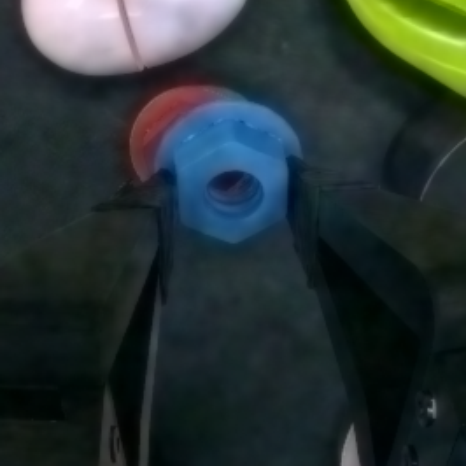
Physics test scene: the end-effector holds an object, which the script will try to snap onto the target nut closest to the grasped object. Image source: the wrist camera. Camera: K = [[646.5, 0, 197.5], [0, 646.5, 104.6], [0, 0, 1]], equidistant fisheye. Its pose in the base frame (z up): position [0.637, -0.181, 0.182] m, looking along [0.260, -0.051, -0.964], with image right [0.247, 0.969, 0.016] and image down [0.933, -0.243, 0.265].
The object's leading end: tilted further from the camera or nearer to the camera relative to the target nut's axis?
nearer
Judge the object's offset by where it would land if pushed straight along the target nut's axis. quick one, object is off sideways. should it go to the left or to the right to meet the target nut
to the left
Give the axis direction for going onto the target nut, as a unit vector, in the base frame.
[0.00, 0.00, -1.00]
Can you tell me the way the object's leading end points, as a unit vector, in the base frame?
[-0.19, 0.02, -0.98]
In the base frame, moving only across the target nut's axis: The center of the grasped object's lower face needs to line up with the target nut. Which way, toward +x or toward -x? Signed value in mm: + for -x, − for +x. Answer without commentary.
-2
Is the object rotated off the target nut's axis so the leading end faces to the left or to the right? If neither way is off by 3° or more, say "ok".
ok
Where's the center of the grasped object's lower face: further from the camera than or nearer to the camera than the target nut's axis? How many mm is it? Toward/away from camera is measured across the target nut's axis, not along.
nearer, 4 mm
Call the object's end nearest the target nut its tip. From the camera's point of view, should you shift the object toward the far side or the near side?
The far side
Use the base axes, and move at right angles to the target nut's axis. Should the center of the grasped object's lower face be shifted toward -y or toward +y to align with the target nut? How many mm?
-y, 9 mm
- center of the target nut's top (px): (194, 162)
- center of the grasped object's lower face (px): (228, 164)
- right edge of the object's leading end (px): (301, 156)
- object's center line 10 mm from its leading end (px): (232, 188)
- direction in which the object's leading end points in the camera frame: [-0.04, -0.44, 0.89]
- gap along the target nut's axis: 13 mm
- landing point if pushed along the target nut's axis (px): (225, 146)
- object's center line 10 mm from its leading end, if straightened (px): (231, 180)
